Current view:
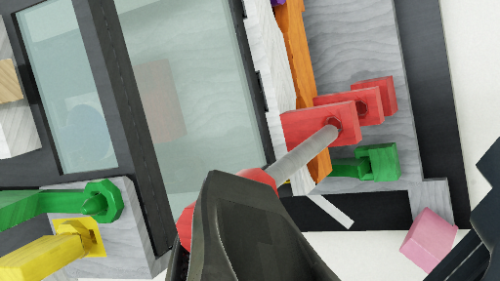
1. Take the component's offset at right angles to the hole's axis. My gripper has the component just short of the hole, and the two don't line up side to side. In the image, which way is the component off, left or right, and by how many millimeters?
Right, 2.4 mm
